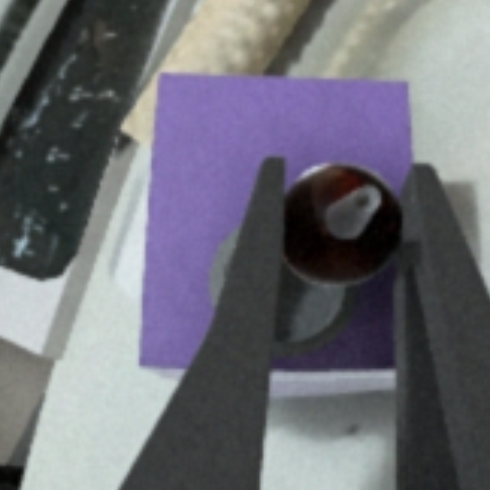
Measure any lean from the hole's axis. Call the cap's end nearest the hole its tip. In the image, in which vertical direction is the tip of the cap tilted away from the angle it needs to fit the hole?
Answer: Up
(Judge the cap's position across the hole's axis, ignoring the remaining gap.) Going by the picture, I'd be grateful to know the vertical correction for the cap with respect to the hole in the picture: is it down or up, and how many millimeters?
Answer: Down, 8.6 mm
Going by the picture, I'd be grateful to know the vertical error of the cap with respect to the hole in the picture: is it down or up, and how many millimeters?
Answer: Up, 8.6 mm
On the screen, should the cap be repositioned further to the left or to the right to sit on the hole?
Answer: It should be repositioned further to the left.
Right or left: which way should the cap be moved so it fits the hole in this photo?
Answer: left
